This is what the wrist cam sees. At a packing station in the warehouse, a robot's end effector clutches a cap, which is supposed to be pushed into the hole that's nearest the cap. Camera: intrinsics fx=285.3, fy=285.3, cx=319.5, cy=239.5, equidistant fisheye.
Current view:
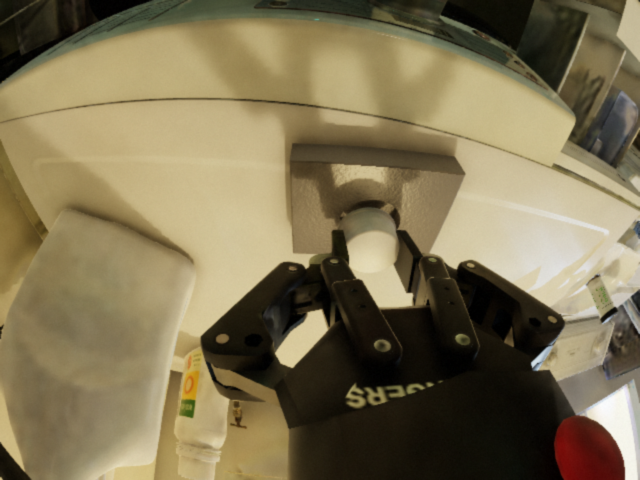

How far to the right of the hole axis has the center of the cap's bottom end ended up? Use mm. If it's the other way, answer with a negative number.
-2.8

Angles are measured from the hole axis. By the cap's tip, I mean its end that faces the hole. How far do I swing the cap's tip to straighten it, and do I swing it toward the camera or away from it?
9°, toward the camera

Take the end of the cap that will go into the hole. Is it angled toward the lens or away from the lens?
Away from the lens

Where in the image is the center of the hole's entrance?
(369, 223)

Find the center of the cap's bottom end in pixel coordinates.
(366, 232)

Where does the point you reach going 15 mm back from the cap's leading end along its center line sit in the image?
(369, 247)

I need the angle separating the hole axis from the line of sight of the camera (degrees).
46 deg

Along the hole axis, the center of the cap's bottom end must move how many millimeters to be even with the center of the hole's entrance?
6.7 mm

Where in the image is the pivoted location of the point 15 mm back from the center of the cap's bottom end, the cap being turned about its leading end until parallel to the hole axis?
(369, 250)

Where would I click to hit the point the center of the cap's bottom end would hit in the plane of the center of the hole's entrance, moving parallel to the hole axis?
(365, 224)

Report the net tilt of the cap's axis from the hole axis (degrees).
10 deg
